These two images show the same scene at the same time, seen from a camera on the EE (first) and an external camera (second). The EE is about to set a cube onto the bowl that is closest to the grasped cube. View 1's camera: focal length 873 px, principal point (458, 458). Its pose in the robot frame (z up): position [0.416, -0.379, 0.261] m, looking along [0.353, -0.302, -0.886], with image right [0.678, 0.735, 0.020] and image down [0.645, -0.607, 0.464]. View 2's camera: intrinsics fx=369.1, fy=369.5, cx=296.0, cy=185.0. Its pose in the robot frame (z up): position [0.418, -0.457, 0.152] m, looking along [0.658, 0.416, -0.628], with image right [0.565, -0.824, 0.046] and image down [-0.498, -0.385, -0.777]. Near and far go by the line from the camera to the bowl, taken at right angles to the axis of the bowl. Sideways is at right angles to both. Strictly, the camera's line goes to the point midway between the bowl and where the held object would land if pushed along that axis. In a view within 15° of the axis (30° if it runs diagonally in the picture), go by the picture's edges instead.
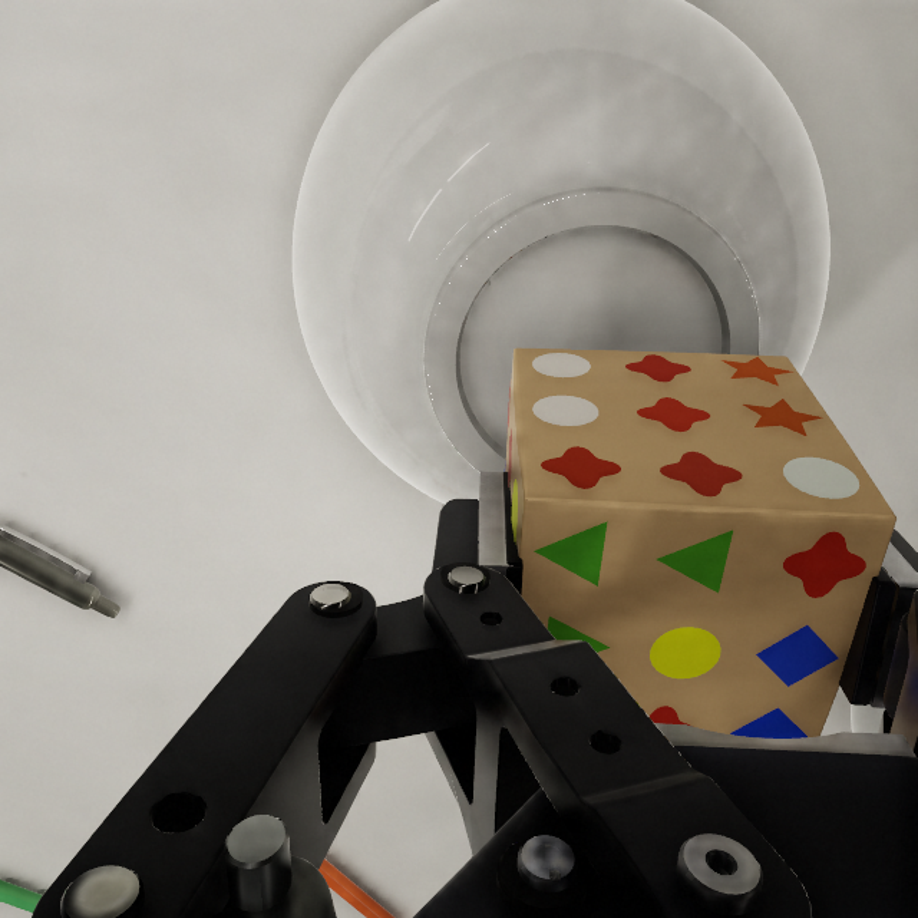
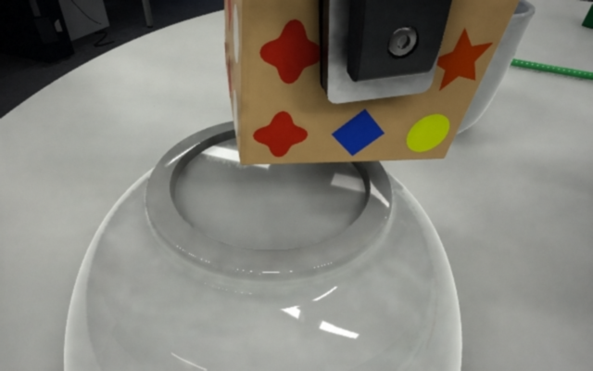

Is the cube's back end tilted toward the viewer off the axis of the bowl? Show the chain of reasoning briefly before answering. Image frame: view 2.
If it were straight, the cube would be seen about 63° from end-on
It's seen about 62° from end-on
Its back end leans 63 - 62 = 1° toward the viewer, so its leading end points away from the viewer
So: yes
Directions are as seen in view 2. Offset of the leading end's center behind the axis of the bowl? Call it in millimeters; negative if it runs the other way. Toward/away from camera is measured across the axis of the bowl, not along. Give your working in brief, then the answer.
View 2: leading end at (321, 109), bowl at (271, 182)
View 1: leading end at (633, 466), bowl at (590, 358)
Let g be the gap along the axis, d the offset away from view 2's camera, and s the offset to the right in view 2
s ≈ 14.0 mm
In view 2 it looks 21.9 mm out along the axis: 0.78 g + 0.62 d - 0.05 s = 21.9
In view 1 it looks -0.7 mm across the axis (right is positive): 0.77 d - 0.64 s = -0.7
Solving: g = 20.4 mm, d = 10.7 mm
So: 10.7
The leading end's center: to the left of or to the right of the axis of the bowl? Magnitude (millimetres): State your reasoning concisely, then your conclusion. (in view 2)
Leading end at (321, 109), bowl at (271, 182)
Gap along the axis ≈ 20.3 mm
Pushed straight on, it lands at (316, 164)
Its miss has a component of 43.5 px to the right
Scale that way ≈ 3.1 px/mm
Offset = 43.5 / 3.1 = 14.0 mm
So: 14.0 mm right
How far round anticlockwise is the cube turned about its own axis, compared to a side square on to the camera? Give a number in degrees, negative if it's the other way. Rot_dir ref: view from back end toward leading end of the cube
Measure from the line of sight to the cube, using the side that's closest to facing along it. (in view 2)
20
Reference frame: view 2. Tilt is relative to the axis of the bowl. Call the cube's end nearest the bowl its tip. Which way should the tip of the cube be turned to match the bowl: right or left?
Right
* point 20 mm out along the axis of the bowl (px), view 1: (606, 394)
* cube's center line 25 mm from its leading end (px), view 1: (651, 537)
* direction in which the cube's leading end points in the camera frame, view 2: [-0.12, 0.75, 0.65]
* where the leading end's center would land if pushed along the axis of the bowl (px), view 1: (615, 424)
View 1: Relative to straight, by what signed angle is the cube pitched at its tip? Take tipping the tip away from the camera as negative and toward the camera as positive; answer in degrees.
+2°
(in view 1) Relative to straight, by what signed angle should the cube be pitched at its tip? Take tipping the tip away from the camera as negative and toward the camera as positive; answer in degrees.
-2°
